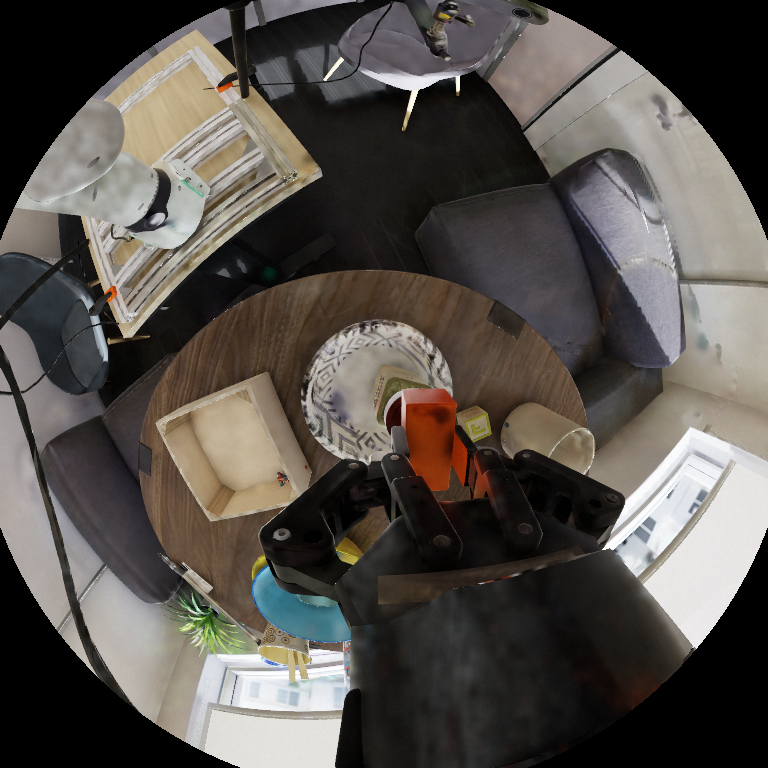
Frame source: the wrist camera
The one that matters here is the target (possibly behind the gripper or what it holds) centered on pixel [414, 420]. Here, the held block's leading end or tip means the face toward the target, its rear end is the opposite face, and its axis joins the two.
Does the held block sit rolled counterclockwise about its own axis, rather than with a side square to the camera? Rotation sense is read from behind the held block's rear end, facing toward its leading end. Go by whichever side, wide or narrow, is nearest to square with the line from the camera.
No
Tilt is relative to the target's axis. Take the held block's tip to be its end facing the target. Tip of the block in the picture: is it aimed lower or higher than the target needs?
higher
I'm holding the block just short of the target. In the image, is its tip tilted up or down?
Up
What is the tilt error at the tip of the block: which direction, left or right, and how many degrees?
Right, 5°
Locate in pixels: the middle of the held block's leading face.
(422, 430)
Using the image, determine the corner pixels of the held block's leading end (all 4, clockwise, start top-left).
(401, 388), (445, 387), (439, 466), (400, 468)
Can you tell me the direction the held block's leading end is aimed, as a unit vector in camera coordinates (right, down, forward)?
[-0.02, -0.27, 0.96]
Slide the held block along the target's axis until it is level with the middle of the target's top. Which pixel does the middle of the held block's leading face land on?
(415, 420)
